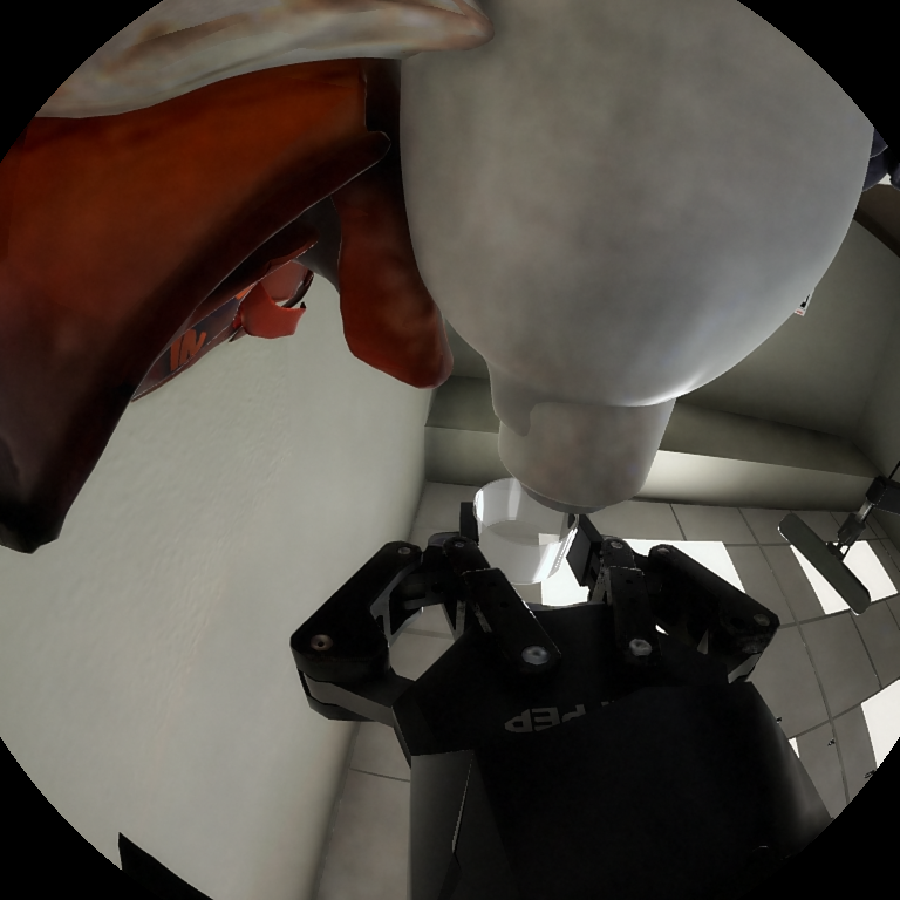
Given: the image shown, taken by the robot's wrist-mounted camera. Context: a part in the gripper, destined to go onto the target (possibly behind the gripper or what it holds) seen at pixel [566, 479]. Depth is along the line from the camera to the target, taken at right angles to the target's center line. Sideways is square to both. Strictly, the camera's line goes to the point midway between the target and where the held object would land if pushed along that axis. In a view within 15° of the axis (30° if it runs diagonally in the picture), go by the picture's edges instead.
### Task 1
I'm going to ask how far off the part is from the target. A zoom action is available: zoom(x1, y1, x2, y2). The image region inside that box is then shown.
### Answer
zoom(410, 390, 710, 690)
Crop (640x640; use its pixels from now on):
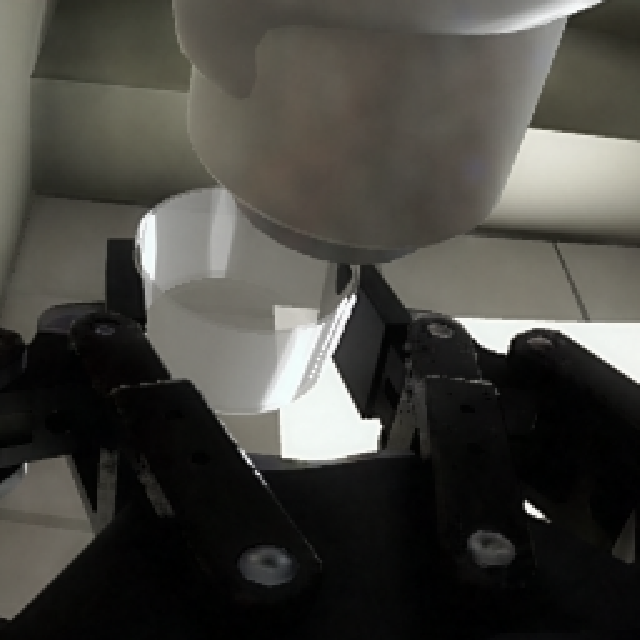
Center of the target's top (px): (334, 190)
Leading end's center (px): (249, 251)
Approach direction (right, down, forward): [0.03, -0.83, -0.56]
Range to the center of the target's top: 14.8 cm
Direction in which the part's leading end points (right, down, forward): [0.03, -0.86, -0.51]
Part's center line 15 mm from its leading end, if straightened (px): (237, 302)
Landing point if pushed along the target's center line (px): (264, 179)
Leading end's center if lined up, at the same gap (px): (313, 261)
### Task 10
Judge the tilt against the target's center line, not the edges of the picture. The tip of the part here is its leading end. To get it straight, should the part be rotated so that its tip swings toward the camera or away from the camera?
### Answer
Toward the camera
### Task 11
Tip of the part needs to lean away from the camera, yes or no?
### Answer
No
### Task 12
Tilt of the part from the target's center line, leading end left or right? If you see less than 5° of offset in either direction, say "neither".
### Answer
neither
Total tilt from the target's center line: 3°
